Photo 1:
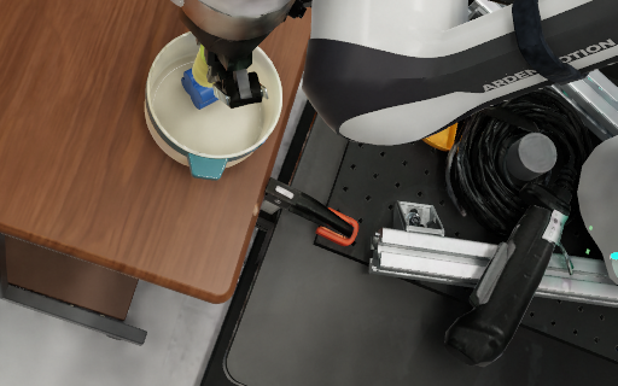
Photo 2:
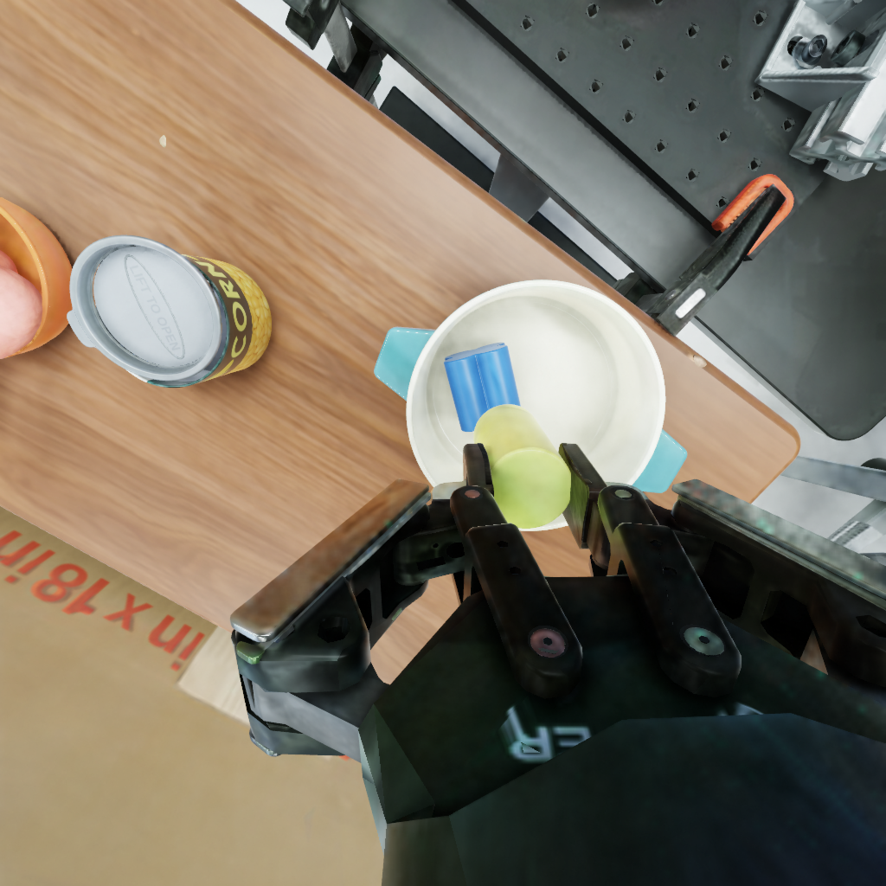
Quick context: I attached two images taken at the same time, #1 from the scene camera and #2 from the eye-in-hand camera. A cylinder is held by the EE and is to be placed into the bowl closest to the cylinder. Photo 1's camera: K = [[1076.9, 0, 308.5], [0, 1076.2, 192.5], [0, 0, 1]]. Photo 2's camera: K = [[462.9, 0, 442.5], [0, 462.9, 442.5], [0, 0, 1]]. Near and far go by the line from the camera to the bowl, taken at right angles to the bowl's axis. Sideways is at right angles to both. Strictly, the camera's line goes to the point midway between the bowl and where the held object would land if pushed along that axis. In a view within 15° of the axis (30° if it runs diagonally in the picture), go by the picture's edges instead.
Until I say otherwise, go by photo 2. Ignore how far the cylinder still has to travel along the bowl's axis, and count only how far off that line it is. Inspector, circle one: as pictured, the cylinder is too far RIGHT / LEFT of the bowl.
Left
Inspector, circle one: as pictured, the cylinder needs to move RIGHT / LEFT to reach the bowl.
Right
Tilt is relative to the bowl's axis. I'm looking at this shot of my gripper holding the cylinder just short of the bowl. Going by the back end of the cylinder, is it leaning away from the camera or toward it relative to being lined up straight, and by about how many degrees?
Away from the camera, 3°
